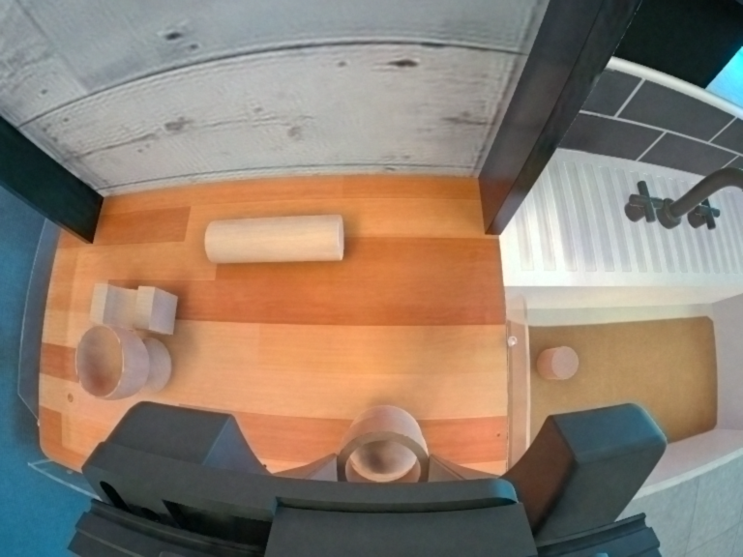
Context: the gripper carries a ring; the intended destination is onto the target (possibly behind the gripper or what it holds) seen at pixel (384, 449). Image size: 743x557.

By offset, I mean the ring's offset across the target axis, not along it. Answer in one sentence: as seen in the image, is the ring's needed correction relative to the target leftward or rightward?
Its needed correction is rightward.

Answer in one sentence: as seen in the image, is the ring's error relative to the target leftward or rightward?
Its error is leftward.

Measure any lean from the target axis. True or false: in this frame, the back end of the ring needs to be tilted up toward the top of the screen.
True

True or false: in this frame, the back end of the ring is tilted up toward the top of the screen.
False

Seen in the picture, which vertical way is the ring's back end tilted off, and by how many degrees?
Down, 17°
